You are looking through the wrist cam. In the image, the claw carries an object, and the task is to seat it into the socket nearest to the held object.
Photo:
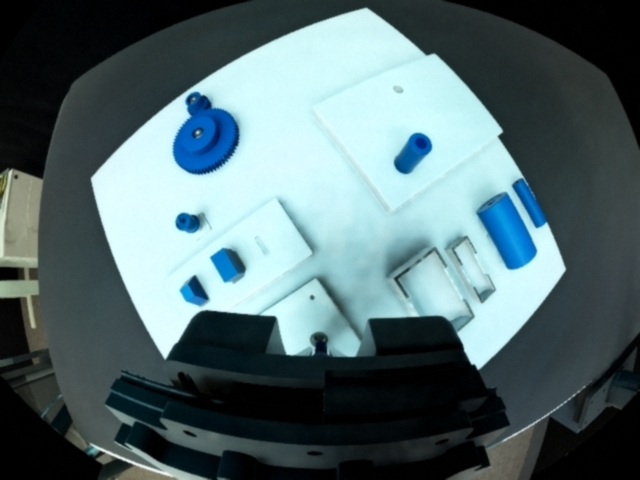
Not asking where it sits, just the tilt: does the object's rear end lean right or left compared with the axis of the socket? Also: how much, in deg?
1° left
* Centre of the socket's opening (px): (318, 339)
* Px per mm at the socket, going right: 1.4
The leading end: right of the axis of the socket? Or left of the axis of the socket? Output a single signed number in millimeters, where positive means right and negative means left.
1.7
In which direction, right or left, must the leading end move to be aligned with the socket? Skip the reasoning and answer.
Left
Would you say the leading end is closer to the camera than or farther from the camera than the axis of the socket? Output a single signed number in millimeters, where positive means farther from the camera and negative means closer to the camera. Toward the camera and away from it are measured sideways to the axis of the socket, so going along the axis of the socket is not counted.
3.8
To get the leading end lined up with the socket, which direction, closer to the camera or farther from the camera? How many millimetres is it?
3.8 mm closer
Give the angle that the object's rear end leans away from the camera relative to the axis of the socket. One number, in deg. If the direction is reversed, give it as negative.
9
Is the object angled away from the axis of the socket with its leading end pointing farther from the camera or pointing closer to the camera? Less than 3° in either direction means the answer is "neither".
Closer
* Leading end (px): (321, 345)
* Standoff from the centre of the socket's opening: 1.8 mm
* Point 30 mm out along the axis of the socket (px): (318, 354)
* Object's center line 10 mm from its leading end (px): (320, 352)
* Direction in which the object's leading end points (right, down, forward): [0.02, -0.06, 1.00]
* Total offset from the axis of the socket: 4.1 mm
